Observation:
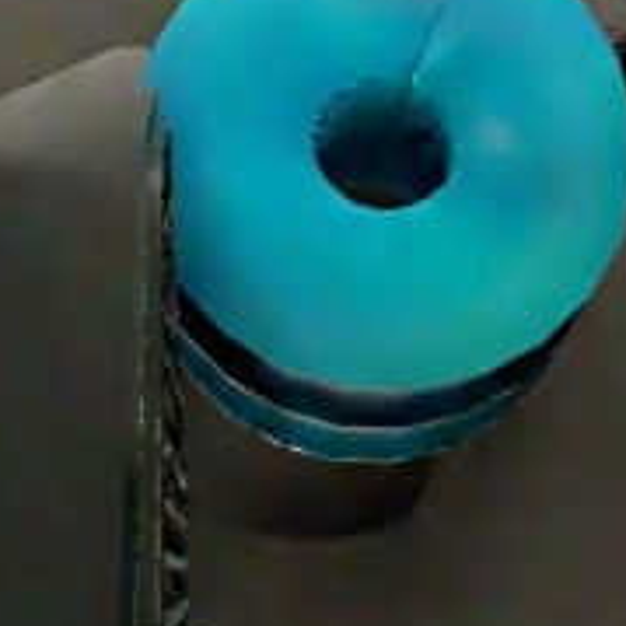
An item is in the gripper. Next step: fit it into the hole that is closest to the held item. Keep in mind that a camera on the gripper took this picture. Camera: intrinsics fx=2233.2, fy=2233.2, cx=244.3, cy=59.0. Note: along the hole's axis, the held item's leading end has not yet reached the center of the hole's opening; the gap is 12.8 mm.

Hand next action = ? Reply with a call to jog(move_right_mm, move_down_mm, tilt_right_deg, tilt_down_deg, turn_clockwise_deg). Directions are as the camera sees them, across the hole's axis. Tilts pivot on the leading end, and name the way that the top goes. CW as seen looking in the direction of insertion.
jog(0.0, 0.0, 12, -7, 0)
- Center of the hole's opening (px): (299, 339)
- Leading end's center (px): (364, 246)
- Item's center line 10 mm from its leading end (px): (376, 185)
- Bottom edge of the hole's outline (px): (302, 539)
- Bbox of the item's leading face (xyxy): [148, 44, 579, 462]
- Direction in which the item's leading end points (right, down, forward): [0.00, 0.35, 0.94]
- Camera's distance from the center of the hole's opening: 11.8 cm
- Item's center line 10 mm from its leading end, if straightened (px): (424, 159)
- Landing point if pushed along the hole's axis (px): (299, 339)
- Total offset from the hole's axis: 0.0 mm
